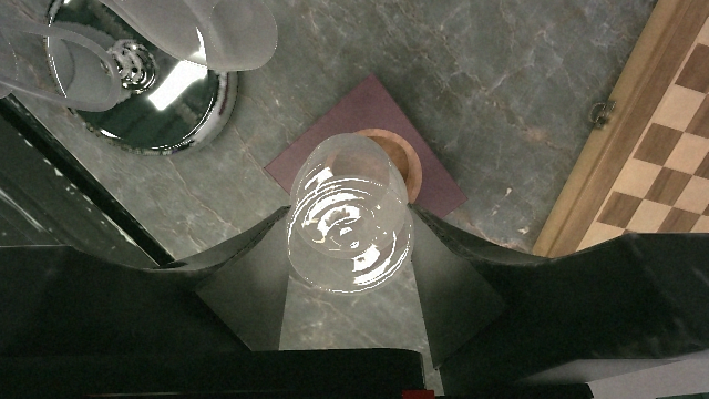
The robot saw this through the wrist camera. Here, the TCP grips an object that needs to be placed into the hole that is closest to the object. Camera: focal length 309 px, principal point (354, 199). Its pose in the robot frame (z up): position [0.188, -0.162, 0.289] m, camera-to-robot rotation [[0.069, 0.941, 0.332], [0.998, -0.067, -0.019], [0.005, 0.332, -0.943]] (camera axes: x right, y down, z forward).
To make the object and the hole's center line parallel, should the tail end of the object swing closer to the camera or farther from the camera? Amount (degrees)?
Farther, 1°

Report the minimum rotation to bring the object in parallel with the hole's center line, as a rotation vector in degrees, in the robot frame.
[1, 1, 0]

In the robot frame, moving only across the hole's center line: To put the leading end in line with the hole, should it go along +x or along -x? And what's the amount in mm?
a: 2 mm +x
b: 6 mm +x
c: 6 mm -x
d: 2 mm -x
b

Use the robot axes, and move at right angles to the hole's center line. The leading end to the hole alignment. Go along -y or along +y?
+y

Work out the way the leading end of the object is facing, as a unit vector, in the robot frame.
[0.02, -0.02, -1.00]

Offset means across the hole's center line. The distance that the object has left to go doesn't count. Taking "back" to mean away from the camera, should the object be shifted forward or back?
back

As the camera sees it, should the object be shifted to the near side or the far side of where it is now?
the far side

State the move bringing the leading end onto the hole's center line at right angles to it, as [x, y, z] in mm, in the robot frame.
[5.7, 18.8, 0.0]

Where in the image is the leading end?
(348, 177)

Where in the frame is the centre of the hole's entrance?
(372, 179)

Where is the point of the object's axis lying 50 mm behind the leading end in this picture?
(349, 196)

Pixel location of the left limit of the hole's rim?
(330, 183)

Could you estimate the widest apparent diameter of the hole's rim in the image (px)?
86 px

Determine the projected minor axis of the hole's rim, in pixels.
82 px

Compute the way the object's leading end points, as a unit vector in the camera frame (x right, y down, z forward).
[-0.02, -0.31, 0.95]

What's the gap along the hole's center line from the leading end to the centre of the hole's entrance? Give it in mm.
Unclear from this far: probably 0 to 19 mm. A closer look would settle it.

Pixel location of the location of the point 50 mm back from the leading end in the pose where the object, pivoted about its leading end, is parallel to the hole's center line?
(347, 198)

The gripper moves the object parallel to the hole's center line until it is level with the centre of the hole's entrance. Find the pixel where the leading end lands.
(349, 173)
